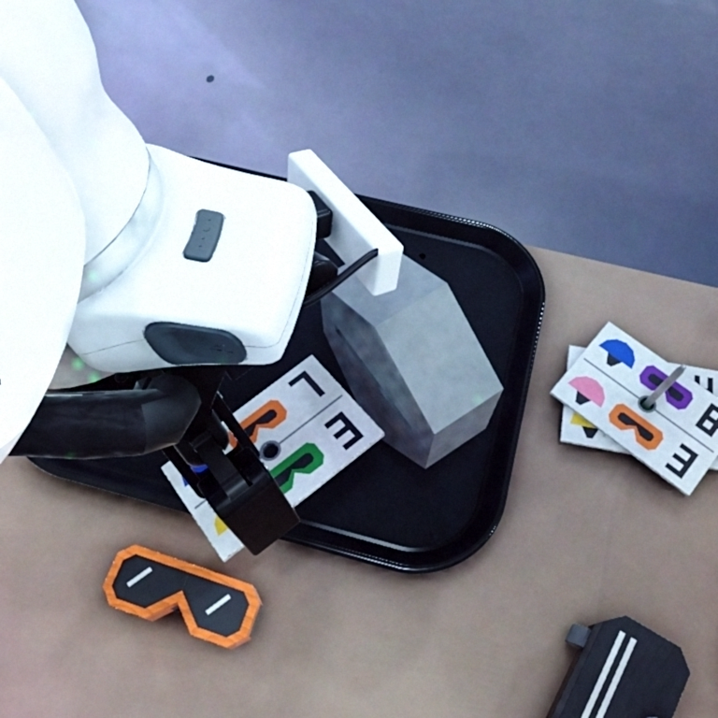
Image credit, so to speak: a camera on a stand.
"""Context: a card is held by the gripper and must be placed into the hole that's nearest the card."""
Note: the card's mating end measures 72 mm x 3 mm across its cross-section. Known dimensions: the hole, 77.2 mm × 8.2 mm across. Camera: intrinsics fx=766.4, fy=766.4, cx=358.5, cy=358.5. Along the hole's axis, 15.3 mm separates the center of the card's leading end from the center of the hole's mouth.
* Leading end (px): [346, 393]
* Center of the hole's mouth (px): [372, 377]
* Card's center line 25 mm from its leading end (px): [312, 419]
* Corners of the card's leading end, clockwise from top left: [312, 354], [383, 432], [384, 434], [313, 357]
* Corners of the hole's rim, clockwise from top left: [334, 324], [412, 427], [411, 432], [335, 330]
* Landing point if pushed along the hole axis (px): [368, 379]

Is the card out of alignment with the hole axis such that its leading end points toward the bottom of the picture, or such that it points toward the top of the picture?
Up

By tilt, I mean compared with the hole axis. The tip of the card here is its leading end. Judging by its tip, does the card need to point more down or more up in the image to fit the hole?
down

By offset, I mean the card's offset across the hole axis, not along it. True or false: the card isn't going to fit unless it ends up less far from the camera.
True

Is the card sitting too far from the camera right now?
Yes

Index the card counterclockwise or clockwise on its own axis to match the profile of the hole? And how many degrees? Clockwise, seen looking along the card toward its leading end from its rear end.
13.3 degrees clockwise

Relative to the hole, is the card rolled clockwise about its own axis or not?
No

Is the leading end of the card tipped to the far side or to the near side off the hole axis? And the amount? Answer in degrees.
2.3 degrees to the near side

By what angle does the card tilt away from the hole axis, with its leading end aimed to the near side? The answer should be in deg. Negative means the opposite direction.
2.3

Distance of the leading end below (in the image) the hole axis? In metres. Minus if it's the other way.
0.0001
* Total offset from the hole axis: 0.0111 m
